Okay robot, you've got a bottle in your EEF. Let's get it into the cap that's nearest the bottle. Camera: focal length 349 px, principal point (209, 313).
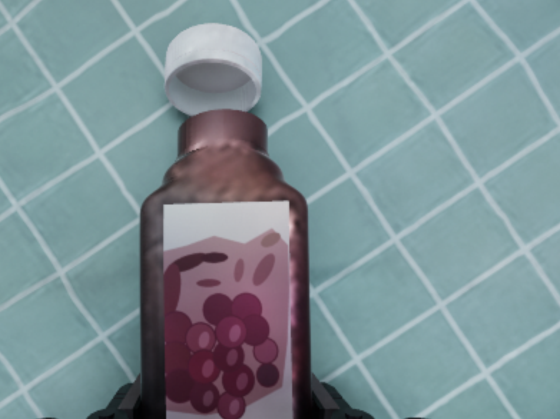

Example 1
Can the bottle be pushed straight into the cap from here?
No. Tilt the bottle's back end 3° left and 2° farther from the camera, pivoting on its leading end. Move the bottle 4.5 mm left and 8.1 mm farther from the camera. Then push it straight in.
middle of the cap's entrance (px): (212, 93)
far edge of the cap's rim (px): (212, 117)
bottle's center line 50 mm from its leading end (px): (224, 259)
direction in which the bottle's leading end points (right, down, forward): [-0.02, -1.00, 0.04]
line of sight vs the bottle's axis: 61°
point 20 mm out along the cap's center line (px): (211, 140)
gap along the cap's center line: 22.2 mm
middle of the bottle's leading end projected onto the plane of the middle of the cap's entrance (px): (224, 81)
